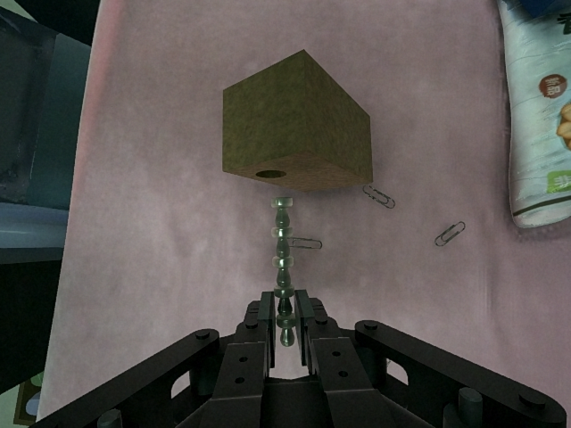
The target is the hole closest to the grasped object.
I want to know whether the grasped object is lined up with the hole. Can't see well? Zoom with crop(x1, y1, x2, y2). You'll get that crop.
crop(230, 140, 370, 280)
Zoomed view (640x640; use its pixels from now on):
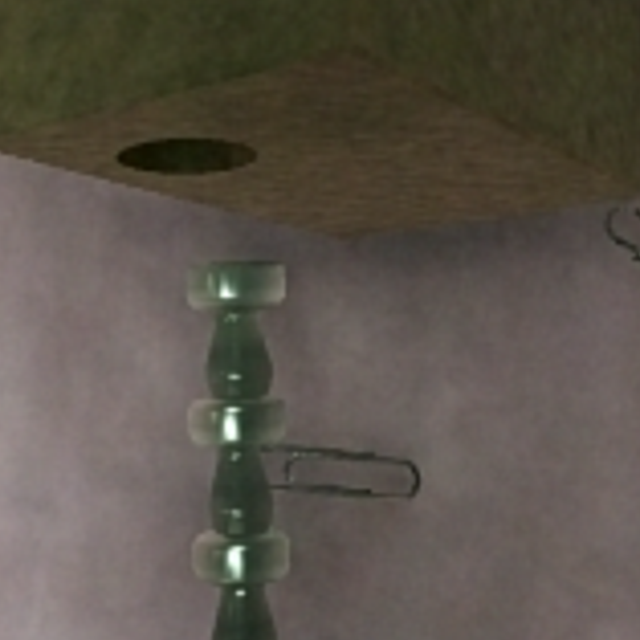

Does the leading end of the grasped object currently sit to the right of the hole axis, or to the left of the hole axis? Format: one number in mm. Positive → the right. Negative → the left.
+5.5

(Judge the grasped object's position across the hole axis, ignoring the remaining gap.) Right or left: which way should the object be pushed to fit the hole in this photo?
It should be pushed to the left.

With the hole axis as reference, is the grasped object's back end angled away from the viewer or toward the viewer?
away

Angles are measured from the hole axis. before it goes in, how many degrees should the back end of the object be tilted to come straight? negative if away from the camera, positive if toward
+8°

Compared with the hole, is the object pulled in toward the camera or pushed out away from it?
Pulled in

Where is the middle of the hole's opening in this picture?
[187, 157]

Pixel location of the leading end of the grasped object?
[234, 262]

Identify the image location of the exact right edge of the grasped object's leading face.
[283, 260]

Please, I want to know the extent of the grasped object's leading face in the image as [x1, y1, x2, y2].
[185, 260, 283, 264]

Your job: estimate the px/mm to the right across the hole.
8.2

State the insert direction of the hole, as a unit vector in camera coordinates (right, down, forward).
[-0.02, -0.99, 0.11]

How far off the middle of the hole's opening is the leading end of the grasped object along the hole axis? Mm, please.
13.7 mm

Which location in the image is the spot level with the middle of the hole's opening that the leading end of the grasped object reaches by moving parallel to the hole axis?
[232, 148]
